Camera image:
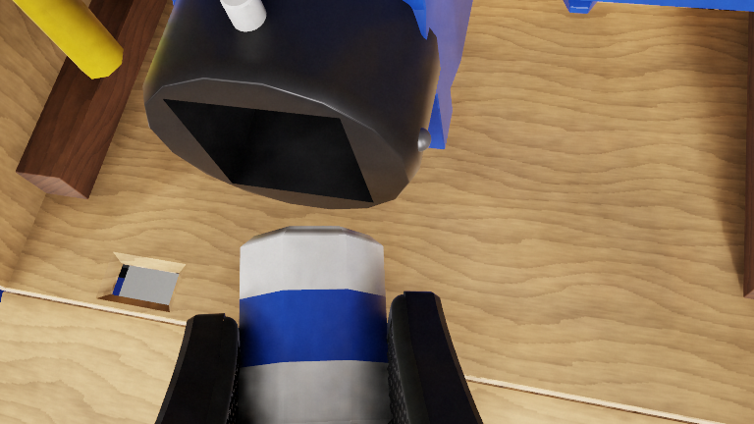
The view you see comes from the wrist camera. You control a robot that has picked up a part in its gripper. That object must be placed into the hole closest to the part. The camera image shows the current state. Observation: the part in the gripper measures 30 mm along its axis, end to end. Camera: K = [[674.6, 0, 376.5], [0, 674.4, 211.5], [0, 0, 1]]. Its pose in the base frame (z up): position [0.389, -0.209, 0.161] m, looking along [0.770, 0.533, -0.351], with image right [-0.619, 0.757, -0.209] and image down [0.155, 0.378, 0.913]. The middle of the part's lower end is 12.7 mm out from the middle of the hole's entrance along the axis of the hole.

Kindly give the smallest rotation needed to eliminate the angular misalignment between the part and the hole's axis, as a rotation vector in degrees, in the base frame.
[13, 7, 0]

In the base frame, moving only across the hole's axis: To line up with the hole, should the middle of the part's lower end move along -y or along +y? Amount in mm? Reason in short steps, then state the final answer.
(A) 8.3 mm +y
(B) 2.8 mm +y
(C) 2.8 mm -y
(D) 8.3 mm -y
Move right ≈ -9.0 mm, along [-0.46, 0.89, 0.00]
Move farther from the camera ≈ -0.6 mm, along [0.89, 0.46, 0.00]
y: -9.0 × 0.89 + -0.6 × 0.46 = -8.3 mm
So: D

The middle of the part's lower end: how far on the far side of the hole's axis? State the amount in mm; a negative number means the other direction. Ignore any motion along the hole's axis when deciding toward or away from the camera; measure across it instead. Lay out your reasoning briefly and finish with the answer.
Leading end at (311, 241), hole at (277, 155)
Gap along the axis ≈ 12.7 mm
Pushed straight in, it lands at (329, 171)
Its miss has a component of 1.4 px farther from the camera
Scale that way ≈ 2.34 px/mm
Offset = 1.4 / 2.34 = 0.6 mm
So: 0.6

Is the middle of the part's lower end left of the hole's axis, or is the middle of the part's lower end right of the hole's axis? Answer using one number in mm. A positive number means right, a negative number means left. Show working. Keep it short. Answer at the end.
Leading end at (311, 241), hole at (277, 155)
Gap along the axis ≈ 12.7 mm
Pushed straight in, it lands at (329, 171)
Its miss has a component of 54.3 px right
Scale that way ≈ 6.02 px/mm
Offset = 54.3 / 6.02 = 9.0 mm
So: 9.0

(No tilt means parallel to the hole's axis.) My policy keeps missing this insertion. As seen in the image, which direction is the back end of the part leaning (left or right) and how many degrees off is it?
Right, 15 degrees

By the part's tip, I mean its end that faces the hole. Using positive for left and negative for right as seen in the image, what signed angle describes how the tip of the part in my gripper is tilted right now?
15°

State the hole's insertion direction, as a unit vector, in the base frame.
[0.00, 0.00, -1.00]

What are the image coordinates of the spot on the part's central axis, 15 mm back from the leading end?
(312, 335)

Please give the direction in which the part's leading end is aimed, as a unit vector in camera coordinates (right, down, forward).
[-0.04, -0.95, 0.30]

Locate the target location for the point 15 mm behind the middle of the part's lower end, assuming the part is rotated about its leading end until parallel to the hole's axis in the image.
(287, 332)
